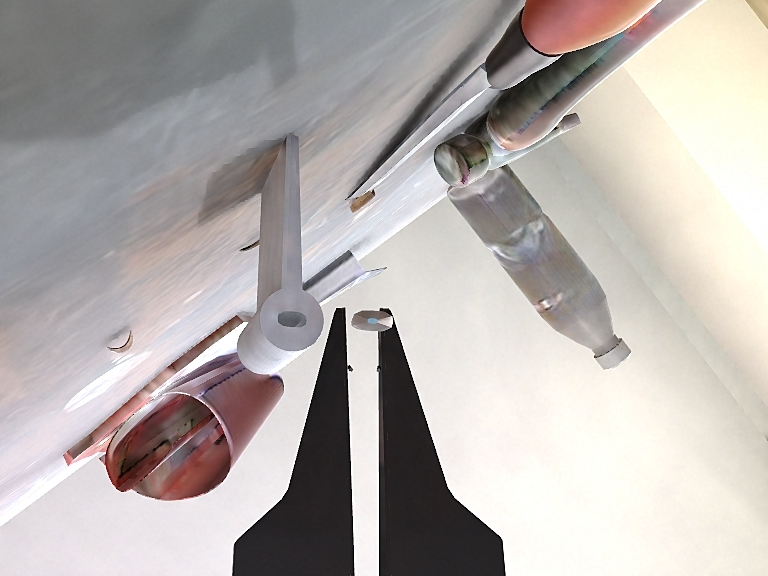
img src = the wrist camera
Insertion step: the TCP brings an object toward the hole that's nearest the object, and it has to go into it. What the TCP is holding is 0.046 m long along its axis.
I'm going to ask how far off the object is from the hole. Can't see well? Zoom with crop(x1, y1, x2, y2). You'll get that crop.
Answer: crop(210, 200, 480, 470)
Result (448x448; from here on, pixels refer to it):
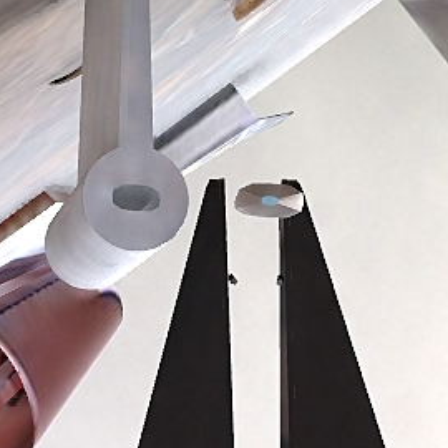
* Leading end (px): [257, 204]
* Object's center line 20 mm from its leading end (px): [261, 202]
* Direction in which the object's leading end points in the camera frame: [-0.04, 0.05, 1.00]
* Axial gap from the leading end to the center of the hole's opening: 0.0227 m
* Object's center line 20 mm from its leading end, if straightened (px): [324, 159]
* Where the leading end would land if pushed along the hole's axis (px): [201, 241]
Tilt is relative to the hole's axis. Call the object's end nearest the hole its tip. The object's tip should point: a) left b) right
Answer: a
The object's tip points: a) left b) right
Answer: b
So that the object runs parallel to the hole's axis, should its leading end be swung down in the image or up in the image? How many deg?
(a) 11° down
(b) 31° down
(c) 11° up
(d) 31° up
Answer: a
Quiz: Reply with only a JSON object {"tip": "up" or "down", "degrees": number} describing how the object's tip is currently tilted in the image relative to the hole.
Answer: {"tip": "up", "degrees": 11}
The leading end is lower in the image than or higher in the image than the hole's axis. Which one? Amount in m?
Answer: Lower, 0.0047 m
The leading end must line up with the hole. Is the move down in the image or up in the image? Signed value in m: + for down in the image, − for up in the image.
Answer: -0.0047
